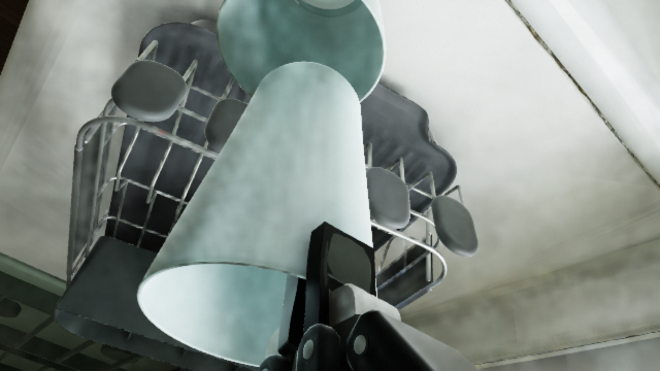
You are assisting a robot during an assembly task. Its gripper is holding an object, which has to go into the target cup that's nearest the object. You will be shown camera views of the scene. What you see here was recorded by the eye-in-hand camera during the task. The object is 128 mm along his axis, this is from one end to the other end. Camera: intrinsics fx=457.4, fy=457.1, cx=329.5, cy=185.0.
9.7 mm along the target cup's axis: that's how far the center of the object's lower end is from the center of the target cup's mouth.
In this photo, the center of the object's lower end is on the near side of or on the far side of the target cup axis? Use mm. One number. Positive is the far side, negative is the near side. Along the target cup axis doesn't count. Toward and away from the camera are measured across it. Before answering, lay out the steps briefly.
Leading end at (309, 103), target cup at (300, 52)
Gap along the axis ≈ 9.7 mm
Pushed straight in, it lands at (312, 93)
Its miss has a component of 35.0 px to the far side
Scale that way ≈ 1.52 px/mm
Offset = 35.0 / 1.52 = 23.0 mm
Final answer: 23.0
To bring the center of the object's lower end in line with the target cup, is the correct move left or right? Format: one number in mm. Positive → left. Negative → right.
12.2
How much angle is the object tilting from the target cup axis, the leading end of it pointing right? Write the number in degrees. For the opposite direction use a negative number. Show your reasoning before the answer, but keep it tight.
Leading end at (309, 103)
50 mm back along its center line: (293, 170)
If it were straight, that would be at (290, 170)
The difference has a component of 2.2 px right
At about 2.11 px/mm, that's 2.2 / 2.11 = 1.0 mm
Its tail end leans asin(1.0 / 50) = 1° that way, so its leading end points left
Final answer: -1
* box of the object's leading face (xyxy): [259, 60, 359, 140]
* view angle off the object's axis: 40 degrees
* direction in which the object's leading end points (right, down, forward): [0.12, -0.75, 0.65]
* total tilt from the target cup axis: 1 degree
